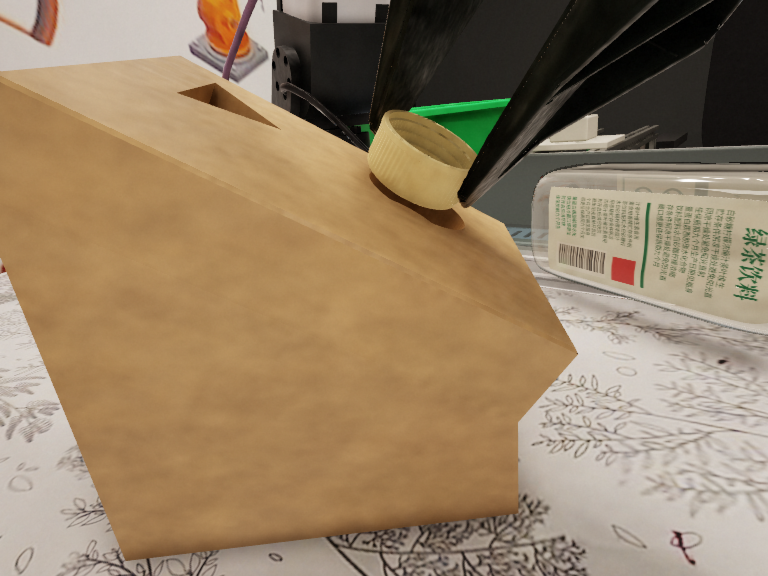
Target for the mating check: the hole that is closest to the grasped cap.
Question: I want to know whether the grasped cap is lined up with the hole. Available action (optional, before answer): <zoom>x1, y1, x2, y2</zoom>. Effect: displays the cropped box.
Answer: <zoom>310, 70, 550, 310</zoom>
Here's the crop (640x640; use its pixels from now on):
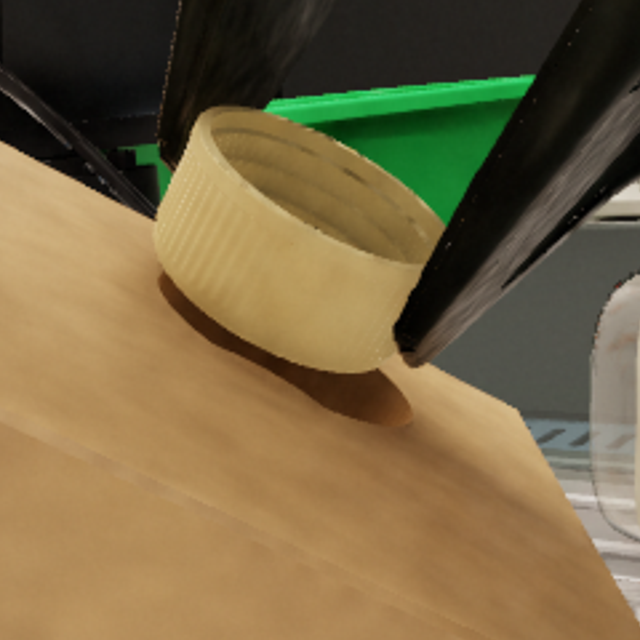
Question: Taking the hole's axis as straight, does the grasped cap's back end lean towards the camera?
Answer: yes
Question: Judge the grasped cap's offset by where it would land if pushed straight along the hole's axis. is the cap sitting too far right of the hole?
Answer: no
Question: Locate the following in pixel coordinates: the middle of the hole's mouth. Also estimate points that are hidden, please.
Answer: (287, 344)
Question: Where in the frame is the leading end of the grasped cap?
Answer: (271, 294)
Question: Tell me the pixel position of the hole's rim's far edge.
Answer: (301, 315)
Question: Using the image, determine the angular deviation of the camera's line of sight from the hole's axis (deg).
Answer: 75.8°
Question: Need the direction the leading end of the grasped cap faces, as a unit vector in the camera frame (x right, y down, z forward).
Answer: [-0.42, 0.70, 0.58]
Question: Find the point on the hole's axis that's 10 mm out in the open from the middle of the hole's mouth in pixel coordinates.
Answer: (332, 264)
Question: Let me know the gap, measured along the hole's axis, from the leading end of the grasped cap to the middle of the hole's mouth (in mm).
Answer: 4.0 mm
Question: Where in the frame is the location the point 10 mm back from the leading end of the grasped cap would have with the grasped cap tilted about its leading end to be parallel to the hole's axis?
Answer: (317, 211)
